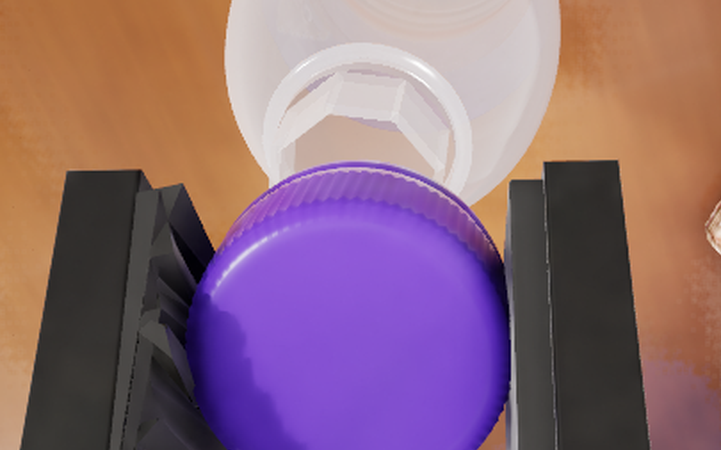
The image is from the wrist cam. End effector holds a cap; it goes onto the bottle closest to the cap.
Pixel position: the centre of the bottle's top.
(355, 189)
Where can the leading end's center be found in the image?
(362, 299)
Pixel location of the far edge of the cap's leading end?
(330, 425)
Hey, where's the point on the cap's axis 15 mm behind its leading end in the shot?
(350, 358)
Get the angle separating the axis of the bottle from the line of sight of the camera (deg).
25°
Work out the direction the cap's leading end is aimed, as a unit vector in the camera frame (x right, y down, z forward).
[-0.01, -0.33, 0.95]
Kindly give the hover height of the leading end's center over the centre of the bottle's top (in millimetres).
36 mm
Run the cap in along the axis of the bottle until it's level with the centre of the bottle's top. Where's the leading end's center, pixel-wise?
(391, 160)
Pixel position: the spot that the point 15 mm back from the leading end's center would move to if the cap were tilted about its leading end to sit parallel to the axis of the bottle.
(344, 381)
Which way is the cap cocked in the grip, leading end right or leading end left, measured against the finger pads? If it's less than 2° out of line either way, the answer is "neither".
neither
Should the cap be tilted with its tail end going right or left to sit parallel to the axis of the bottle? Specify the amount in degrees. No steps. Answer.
0°
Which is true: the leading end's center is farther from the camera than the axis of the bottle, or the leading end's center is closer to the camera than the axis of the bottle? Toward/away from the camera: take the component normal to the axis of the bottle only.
Closer
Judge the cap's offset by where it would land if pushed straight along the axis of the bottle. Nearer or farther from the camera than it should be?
nearer
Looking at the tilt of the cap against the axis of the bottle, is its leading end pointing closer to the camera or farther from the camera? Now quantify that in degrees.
Farther, 10°
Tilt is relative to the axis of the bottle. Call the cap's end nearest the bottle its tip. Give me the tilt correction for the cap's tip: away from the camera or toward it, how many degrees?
Toward the camera, 10°
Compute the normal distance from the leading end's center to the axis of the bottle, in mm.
6 mm
